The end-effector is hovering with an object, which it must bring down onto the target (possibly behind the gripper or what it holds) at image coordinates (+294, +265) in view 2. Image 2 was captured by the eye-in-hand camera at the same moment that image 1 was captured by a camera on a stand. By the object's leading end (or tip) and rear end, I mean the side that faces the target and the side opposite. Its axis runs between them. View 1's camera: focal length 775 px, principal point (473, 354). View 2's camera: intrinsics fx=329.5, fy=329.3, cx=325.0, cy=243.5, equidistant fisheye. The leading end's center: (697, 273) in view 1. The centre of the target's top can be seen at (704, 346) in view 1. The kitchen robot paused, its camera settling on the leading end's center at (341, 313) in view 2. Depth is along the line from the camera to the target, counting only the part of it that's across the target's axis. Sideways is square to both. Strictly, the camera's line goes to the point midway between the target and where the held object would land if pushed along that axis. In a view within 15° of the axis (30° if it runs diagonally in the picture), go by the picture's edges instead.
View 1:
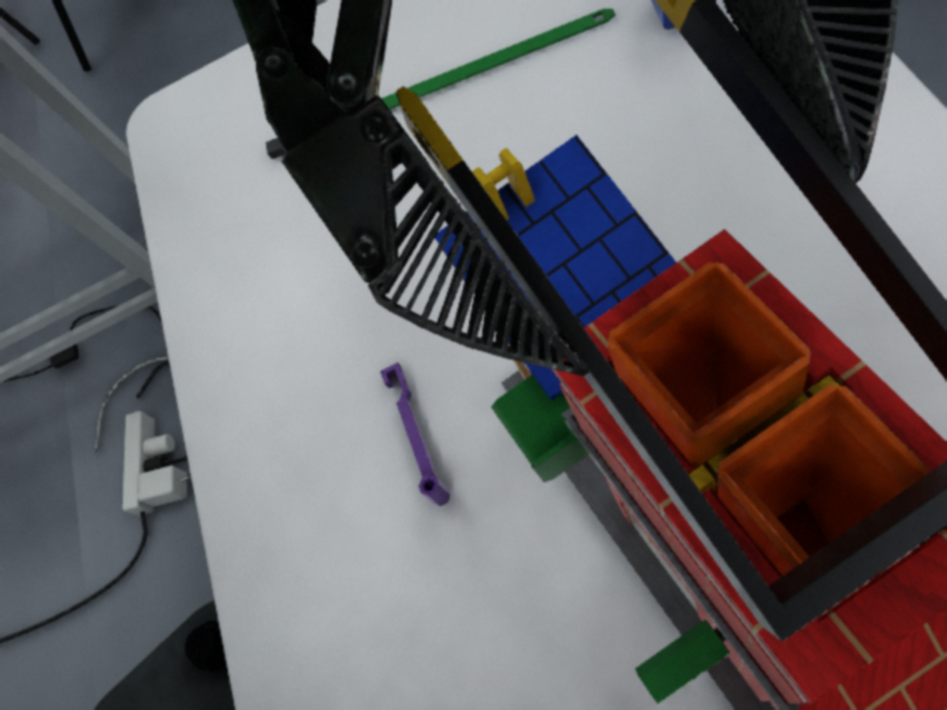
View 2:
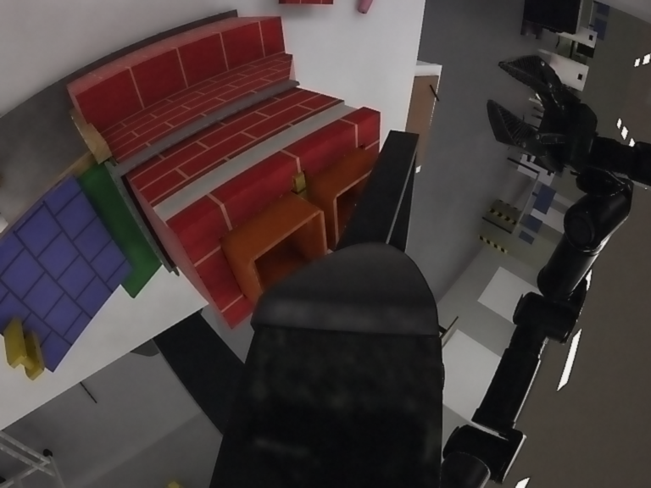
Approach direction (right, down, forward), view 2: [-0.72, -0.48, 0.50]
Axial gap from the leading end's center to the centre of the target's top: 32.9 mm
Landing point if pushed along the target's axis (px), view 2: (285, 269)
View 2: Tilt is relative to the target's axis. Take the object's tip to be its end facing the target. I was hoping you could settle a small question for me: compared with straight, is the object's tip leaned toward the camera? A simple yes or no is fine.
Yes
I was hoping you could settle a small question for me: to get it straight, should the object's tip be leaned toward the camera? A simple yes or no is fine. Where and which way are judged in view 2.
No
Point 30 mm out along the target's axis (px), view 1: (702, 297)
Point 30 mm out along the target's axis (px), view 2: (344, 304)
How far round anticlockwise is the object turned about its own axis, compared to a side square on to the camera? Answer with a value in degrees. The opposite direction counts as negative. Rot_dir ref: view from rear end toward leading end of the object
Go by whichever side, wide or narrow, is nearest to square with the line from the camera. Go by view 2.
-29
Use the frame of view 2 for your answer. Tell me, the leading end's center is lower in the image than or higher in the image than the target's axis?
Lower
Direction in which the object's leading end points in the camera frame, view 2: [-0.93, -0.20, 0.30]
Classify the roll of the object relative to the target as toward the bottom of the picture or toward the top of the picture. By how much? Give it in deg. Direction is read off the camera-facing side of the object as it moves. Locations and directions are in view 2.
0°
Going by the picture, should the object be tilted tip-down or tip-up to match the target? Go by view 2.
tip-up
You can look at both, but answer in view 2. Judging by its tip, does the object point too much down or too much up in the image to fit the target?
down
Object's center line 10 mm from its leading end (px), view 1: (708, 265)
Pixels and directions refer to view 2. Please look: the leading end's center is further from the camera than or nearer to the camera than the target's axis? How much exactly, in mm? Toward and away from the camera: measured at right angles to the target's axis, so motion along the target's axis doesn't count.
4.0 mm nearer
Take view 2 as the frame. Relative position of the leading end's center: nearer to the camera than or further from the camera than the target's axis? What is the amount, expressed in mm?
4.0 mm nearer
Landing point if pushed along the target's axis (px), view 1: (700, 329)
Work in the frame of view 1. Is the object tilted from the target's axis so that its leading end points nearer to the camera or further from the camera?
Further
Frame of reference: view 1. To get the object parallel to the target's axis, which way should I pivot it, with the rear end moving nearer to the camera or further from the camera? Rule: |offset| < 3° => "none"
Further
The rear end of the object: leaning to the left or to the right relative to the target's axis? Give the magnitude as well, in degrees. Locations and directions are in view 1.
15° right
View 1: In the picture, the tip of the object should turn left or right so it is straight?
right
